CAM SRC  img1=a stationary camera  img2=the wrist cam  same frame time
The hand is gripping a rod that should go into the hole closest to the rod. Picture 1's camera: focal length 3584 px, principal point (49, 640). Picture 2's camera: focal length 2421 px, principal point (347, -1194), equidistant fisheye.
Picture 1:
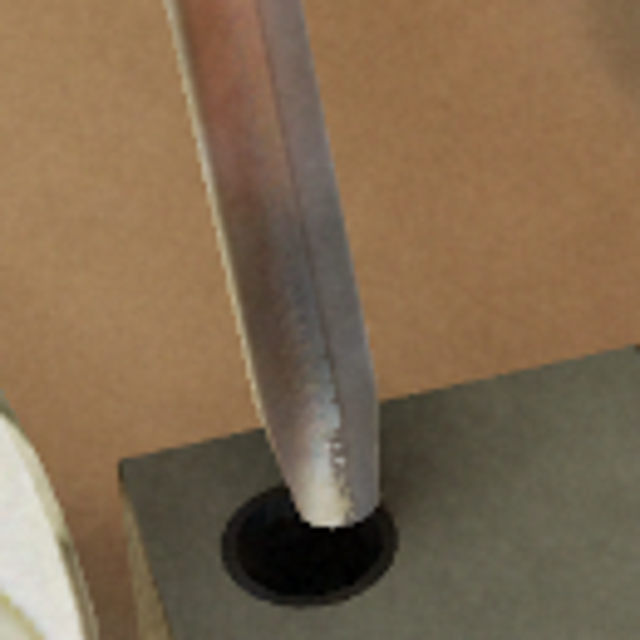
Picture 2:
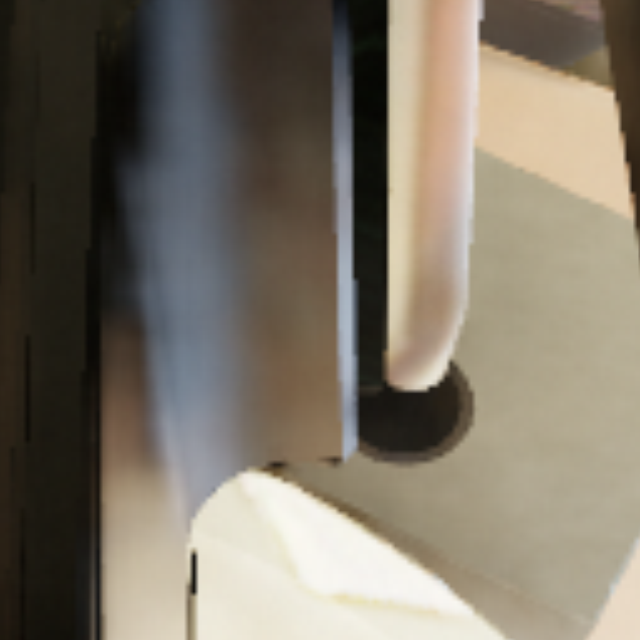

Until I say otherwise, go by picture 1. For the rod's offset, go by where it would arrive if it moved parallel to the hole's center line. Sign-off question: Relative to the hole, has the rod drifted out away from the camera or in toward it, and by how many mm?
Out away from the camera, 1 mm

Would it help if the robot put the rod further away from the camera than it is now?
No

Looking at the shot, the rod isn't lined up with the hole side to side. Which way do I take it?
Left

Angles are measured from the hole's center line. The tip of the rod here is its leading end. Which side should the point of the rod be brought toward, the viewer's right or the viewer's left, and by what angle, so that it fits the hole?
The viewer's left, 5.8°

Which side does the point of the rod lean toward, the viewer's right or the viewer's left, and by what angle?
The viewer's right, 5.8°

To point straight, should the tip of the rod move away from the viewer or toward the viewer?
away

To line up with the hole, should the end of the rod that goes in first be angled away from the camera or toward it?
away
